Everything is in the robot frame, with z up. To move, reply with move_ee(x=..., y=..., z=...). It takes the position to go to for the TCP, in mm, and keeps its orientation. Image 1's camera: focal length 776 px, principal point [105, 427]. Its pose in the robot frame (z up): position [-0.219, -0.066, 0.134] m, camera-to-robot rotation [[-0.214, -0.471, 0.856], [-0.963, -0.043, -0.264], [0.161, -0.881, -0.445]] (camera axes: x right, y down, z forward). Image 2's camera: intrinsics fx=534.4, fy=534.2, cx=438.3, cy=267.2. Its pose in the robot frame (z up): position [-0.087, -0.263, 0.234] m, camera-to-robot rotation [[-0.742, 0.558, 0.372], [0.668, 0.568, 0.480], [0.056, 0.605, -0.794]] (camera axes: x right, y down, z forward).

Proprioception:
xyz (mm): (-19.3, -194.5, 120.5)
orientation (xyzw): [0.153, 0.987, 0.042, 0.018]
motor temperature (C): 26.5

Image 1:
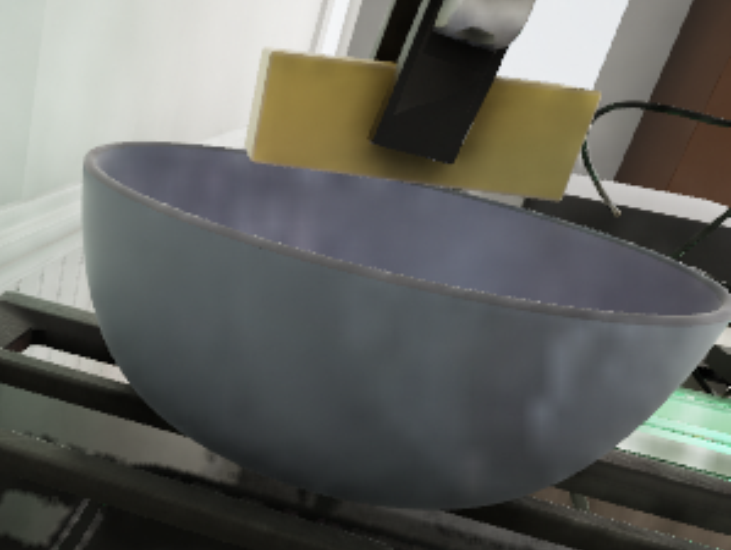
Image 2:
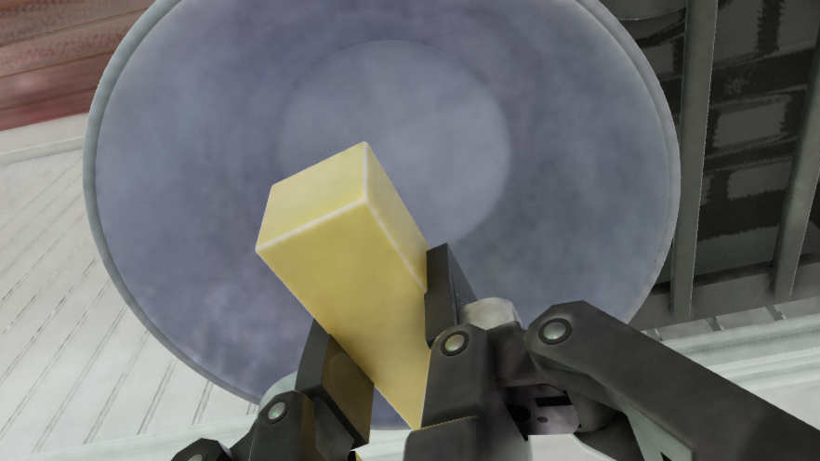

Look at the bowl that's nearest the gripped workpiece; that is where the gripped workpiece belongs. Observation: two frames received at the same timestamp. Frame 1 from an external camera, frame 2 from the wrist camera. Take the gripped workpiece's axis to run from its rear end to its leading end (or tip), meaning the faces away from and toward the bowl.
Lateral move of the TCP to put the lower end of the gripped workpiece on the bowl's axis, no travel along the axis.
move_ee(x=-19.6, y=-194.7, z=120.5)
